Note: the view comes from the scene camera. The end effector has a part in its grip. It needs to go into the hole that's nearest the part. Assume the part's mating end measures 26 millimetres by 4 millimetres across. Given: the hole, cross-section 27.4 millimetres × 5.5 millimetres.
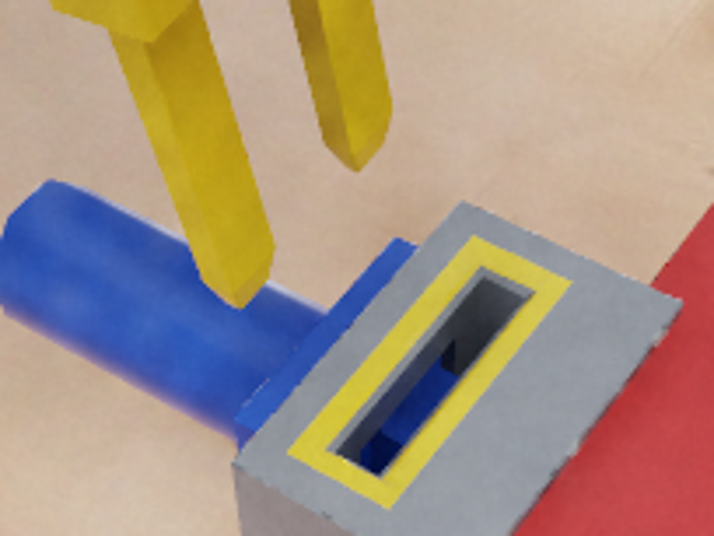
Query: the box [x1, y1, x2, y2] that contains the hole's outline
[324, 262, 535, 477]

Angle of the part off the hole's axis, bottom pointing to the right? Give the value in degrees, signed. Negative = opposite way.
10.0

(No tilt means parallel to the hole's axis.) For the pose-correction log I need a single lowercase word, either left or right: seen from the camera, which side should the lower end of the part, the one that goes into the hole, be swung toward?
left

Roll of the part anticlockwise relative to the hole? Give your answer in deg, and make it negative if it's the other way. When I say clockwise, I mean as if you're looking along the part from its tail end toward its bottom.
-1.4

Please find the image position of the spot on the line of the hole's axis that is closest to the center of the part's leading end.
x=438, y=289

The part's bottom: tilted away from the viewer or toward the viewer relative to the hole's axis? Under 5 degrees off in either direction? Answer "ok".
ok

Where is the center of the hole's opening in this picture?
x=433, y=364

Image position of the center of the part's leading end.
x=308, y=223

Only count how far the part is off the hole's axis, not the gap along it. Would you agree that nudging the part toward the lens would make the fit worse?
No

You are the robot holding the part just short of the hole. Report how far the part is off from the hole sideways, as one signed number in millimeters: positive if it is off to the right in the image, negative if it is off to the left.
-12.4 mm

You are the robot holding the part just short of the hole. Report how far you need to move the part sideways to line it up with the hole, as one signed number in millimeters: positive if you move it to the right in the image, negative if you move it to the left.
+12.4 mm
